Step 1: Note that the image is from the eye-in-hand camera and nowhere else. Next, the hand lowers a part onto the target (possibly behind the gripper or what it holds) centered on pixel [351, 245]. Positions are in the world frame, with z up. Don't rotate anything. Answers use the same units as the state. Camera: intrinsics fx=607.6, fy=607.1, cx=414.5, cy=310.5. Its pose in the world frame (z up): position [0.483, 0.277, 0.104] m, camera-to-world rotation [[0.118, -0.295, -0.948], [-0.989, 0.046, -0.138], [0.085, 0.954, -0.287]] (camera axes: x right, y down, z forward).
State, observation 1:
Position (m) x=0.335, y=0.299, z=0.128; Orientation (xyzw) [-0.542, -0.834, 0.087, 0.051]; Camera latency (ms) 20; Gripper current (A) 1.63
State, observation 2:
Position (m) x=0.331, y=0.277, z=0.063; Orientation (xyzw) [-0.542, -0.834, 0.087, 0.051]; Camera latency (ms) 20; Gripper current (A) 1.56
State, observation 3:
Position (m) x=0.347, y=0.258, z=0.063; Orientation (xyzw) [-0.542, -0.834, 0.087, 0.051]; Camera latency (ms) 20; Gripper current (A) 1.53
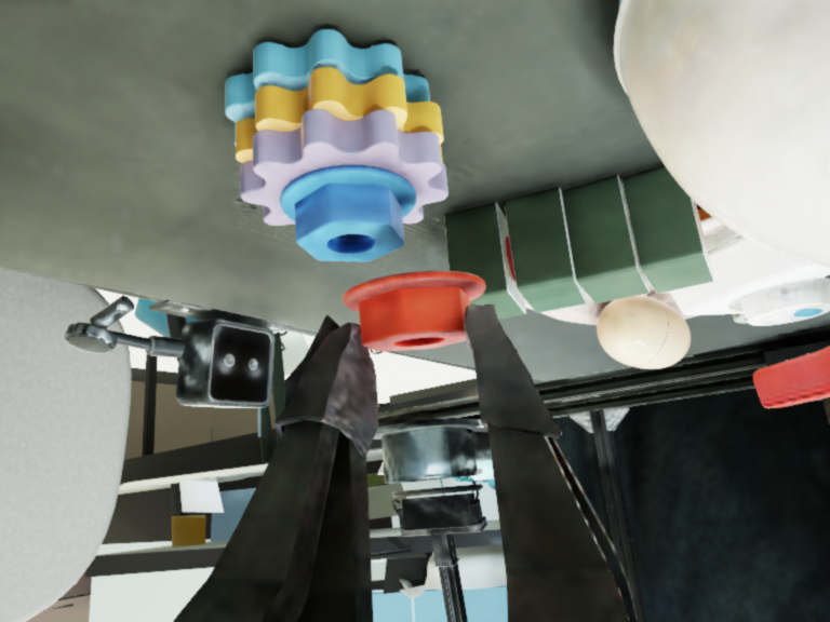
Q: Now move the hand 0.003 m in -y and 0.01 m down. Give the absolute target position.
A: x=0.347, y=0.255, z=0.053
